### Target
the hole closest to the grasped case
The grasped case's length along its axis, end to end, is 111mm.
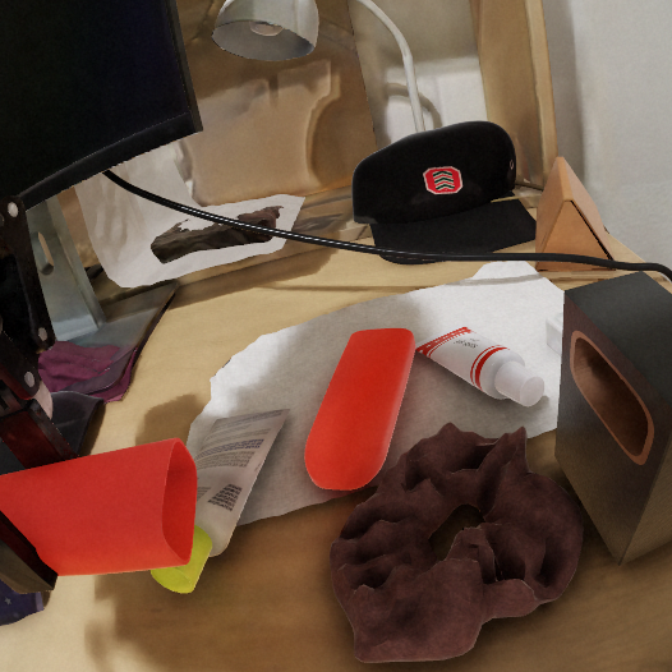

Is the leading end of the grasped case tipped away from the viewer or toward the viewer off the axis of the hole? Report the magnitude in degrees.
3 deg away
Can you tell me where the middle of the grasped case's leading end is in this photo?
(180, 498)
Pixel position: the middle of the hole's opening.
(607, 394)
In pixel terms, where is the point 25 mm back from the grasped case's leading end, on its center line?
(115, 509)
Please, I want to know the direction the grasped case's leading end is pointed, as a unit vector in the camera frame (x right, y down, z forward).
[0.96, -0.21, 0.18]
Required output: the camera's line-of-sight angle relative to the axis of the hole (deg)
64
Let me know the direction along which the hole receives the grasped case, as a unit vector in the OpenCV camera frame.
[0.95, -0.27, 0.13]
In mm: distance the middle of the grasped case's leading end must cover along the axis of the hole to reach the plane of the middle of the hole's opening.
133 mm
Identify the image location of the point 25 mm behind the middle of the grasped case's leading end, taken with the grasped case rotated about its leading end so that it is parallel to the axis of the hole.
(118, 512)
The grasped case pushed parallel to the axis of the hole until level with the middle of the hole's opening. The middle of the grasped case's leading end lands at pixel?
(602, 377)
